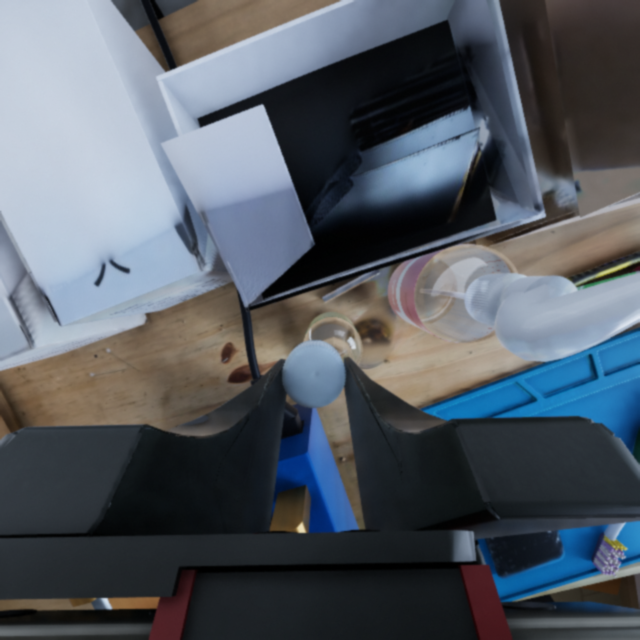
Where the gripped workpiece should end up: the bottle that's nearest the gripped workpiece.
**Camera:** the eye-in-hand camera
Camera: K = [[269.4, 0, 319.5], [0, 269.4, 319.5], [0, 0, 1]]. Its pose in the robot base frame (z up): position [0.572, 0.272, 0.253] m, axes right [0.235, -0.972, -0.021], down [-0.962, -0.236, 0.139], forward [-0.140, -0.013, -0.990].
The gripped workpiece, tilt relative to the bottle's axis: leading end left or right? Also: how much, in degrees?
1.3° left

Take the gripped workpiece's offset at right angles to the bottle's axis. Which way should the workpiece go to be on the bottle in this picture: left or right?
right

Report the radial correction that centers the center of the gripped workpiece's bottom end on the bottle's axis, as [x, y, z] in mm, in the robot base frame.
[1.7, -10.7, 0.0]

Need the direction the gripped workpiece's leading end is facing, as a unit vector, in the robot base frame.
[-0.13, -0.01, -0.99]

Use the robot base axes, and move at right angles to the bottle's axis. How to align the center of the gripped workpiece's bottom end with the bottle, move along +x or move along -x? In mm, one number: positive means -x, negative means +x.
-1.7

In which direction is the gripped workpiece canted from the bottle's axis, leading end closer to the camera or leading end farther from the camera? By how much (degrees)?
7.1° farther

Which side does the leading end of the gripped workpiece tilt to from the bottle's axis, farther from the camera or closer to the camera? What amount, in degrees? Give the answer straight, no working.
7.1° farther
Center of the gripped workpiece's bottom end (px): [314, 367]
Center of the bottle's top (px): [333, 366]
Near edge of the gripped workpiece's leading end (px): [314, 339]
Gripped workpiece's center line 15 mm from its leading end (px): [314, 373]
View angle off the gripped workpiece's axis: 11.0°
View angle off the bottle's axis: 17.8°
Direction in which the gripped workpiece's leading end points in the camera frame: [0.00, -0.02, 1.00]
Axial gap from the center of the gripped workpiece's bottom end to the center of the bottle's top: 6.3 mm
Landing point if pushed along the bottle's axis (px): [315, 364]
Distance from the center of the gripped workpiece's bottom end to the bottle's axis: 10.9 mm
